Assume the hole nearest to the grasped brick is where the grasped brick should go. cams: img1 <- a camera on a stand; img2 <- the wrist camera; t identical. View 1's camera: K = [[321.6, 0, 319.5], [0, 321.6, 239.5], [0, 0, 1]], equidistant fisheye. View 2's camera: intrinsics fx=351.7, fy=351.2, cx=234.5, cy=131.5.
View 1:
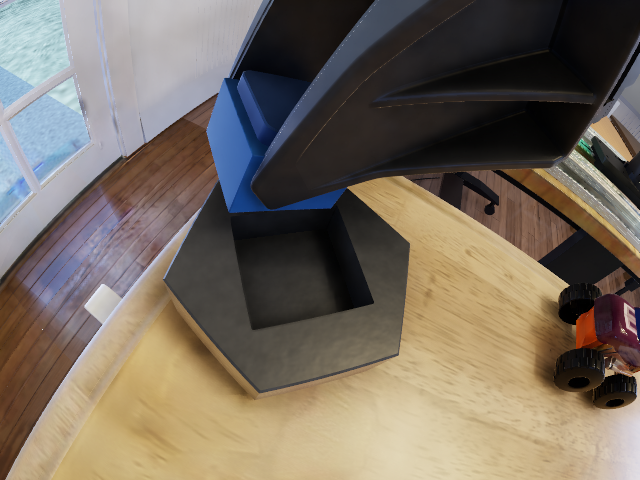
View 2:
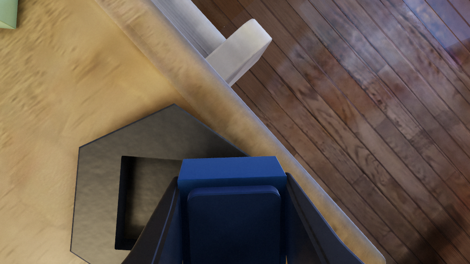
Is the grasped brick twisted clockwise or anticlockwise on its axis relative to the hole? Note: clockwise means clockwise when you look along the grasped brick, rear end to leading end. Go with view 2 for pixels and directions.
anticlockwise
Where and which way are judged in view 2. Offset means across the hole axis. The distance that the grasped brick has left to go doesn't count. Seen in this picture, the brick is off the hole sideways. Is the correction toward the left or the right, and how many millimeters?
Toward the left, 24.8 mm
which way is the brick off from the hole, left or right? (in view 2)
right
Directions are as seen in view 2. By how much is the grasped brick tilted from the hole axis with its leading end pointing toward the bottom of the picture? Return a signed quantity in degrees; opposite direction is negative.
-14
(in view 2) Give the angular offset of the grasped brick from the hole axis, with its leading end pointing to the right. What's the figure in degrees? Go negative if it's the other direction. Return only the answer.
0
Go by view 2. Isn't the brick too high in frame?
Yes
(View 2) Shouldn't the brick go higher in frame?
No
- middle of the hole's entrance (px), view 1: (300,259)
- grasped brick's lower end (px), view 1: (267,168)
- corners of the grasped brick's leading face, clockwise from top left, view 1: (205,130), (294,137), (331,209), (228,213)
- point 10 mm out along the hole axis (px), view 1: (306,241)
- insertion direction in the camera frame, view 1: [-0.24, 0.53, 0.82]
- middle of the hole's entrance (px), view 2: (165,205)
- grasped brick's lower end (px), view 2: (231,200)
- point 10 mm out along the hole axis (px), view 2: (161,211)
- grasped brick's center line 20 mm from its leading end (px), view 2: (234,228)
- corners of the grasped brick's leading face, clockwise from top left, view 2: (183,158), (276,155), (275,238), (187,242)
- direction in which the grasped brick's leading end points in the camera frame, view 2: [-0.06, -0.24, 0.97]
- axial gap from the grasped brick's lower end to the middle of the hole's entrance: 13.7 mm
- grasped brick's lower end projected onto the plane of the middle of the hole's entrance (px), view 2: (229,193)
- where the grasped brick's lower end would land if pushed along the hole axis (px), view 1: (262,197)
